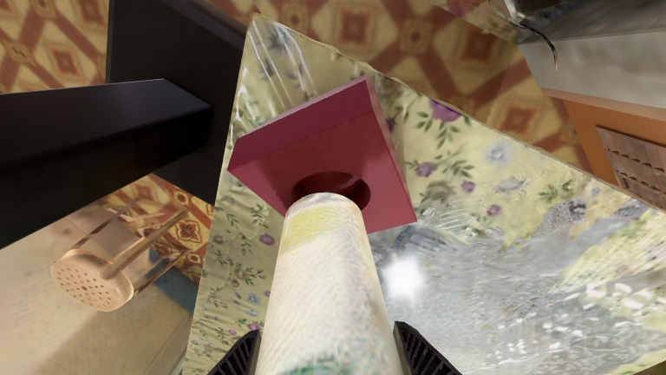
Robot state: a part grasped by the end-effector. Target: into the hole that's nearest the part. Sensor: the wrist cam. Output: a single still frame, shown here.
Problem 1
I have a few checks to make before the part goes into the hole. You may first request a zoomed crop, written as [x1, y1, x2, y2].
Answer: [180, 55, 500, 375]
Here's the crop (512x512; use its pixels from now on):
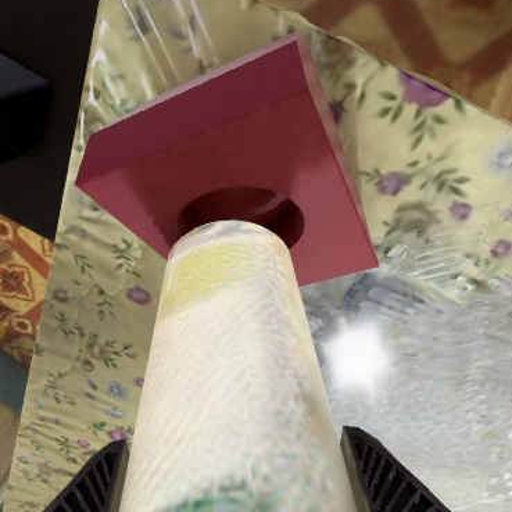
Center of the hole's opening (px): (240, 230)
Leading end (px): (229, 262)
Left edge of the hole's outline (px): (175, 232)
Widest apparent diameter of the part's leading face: 117 px
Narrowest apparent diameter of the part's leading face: 79 px
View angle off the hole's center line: 54°
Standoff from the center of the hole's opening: 9.2 mm
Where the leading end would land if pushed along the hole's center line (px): (229, 245)
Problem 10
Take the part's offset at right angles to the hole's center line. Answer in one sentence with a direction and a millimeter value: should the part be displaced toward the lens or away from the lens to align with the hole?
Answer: It should be displaced 11.6 mm toward the lens.
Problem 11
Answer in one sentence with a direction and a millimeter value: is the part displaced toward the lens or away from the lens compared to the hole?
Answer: It is displaced 11.6 mm away from the lens.
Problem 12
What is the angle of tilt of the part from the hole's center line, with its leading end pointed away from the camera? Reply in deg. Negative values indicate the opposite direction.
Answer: 10
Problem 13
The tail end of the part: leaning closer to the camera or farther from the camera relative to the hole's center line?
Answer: Closer
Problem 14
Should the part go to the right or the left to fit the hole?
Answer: It should go to the right.
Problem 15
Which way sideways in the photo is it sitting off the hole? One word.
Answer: left
